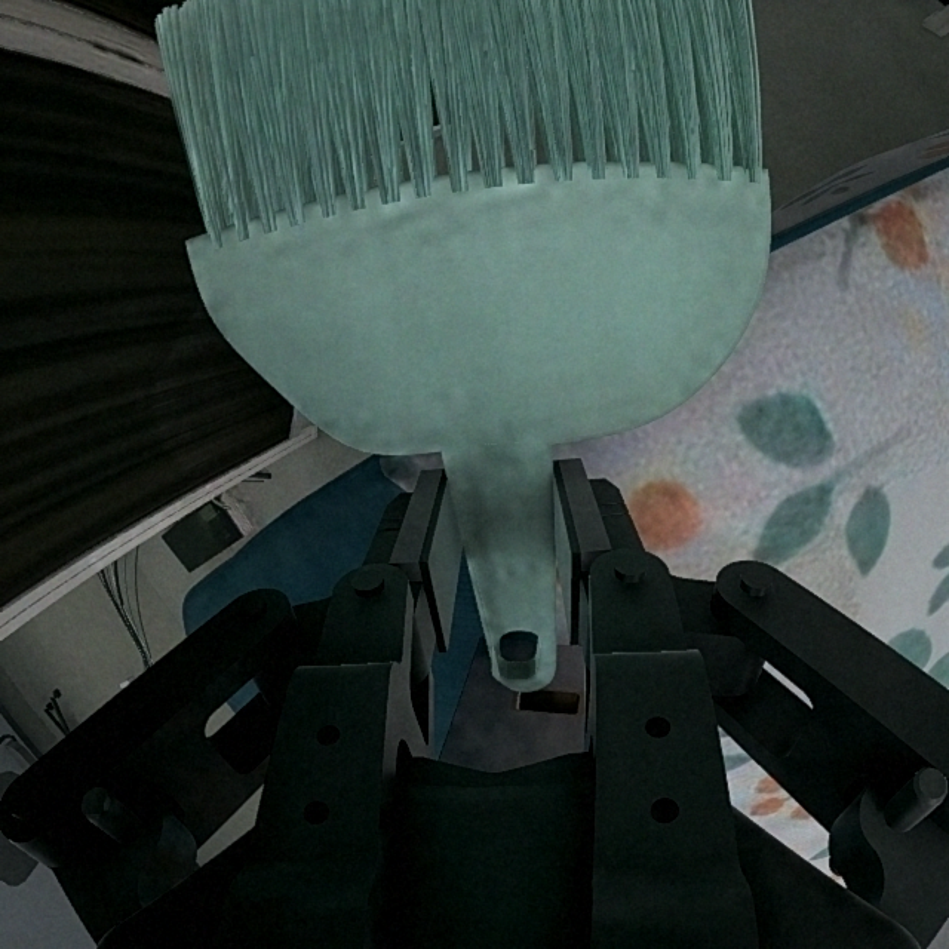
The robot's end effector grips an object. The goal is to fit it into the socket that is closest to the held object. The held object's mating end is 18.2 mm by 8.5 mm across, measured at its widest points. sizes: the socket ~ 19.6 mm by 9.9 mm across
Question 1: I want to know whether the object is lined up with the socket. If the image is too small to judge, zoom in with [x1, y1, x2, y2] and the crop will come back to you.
[370, 510, 670, 810]
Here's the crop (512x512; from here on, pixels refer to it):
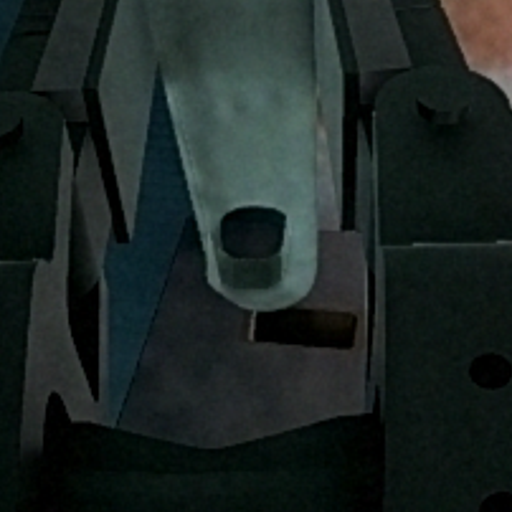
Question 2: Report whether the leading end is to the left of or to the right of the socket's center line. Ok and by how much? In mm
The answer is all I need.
Left, 7.1 mm
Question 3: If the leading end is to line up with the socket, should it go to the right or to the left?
Right
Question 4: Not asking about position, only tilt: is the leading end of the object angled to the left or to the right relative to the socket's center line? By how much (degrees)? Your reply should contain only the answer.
Right, 5.2°
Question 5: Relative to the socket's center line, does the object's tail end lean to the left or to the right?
Left
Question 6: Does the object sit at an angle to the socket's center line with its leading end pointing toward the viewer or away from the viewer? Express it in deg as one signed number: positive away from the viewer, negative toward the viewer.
8.8
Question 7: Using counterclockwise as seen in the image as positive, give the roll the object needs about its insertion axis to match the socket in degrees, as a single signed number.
-7.5
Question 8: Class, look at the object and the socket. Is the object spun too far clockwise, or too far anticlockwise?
anticlockwise
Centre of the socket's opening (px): (304, 327)
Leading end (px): (267, 296)
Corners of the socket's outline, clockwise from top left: (255, 303), (358, 312), (356, 350), (247, 340)
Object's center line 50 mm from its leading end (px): (245, 76)
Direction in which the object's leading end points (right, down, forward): [0.13, 0.88, 0.46]
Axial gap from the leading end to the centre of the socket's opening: 8.2 mm
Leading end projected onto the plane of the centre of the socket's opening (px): (265, 327)
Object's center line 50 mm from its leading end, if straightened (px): (280, 48)
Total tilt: 10.2°
